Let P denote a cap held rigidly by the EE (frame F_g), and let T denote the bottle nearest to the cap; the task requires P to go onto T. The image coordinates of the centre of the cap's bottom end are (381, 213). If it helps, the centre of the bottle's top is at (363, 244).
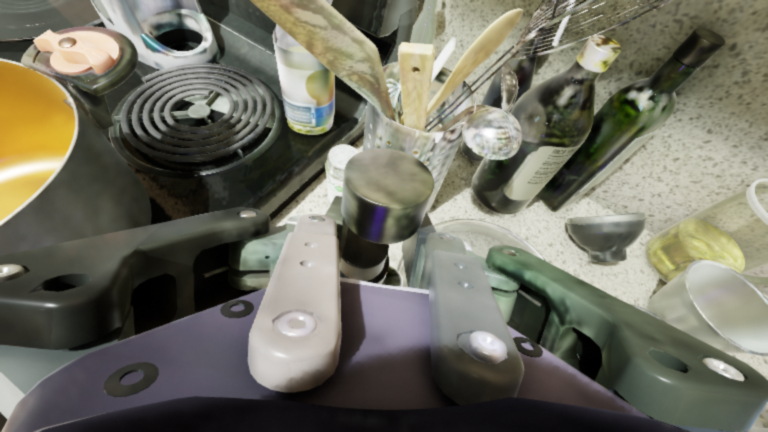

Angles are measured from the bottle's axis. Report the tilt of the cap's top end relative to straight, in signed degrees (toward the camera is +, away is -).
-12°

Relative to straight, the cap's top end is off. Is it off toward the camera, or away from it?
away

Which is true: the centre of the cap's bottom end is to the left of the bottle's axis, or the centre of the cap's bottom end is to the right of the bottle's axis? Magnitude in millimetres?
5.0 mm right

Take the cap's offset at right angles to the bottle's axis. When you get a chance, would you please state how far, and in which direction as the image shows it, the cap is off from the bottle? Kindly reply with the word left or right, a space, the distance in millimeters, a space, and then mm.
right 5.0 mm

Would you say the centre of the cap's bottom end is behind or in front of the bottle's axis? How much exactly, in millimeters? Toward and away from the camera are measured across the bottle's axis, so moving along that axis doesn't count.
4.9 mm in front
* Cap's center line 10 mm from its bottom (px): (385, 194)
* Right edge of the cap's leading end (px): (421, 221)
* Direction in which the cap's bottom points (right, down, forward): [-0.15, 0.68, 0.72]
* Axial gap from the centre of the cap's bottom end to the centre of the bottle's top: 36.7 mm
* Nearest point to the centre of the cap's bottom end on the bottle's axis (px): (370, 200)
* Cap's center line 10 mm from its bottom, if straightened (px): (385, 198)
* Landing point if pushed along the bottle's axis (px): (372, 255)
